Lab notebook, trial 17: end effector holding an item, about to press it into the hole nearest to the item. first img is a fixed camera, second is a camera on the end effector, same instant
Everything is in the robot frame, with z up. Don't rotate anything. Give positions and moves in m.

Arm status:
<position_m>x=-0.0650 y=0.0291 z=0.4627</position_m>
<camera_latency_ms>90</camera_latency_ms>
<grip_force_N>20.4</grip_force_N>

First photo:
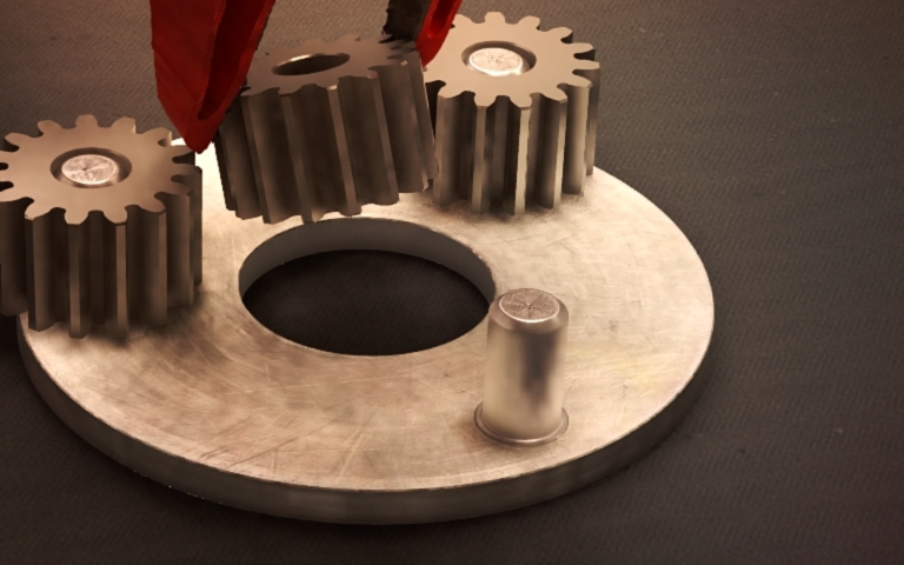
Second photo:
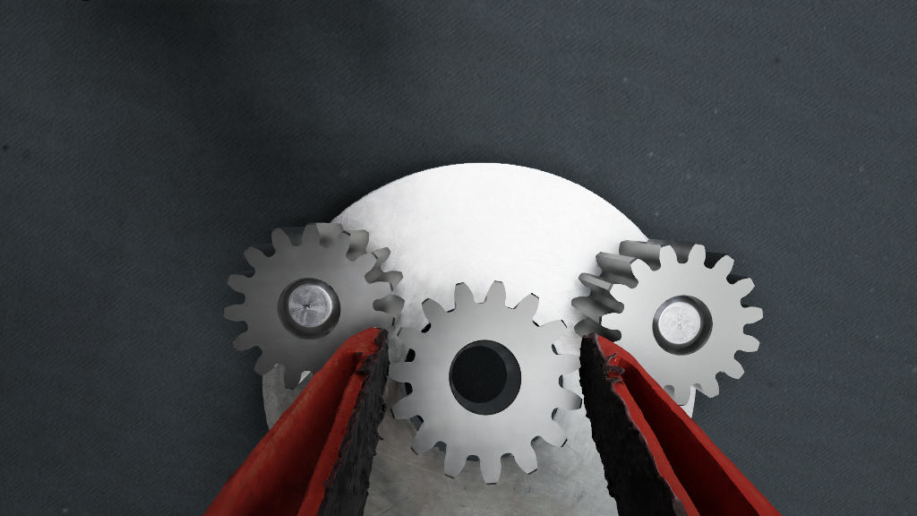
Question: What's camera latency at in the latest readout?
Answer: 90 ms

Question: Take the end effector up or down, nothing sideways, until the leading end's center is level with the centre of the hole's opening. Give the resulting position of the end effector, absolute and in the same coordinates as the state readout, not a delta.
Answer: x=-0.0650 y=0.0291 z=0.4450

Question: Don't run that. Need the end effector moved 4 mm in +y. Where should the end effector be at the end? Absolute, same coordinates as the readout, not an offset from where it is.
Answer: x=-0.0650 y=0.0331 z=0.4627
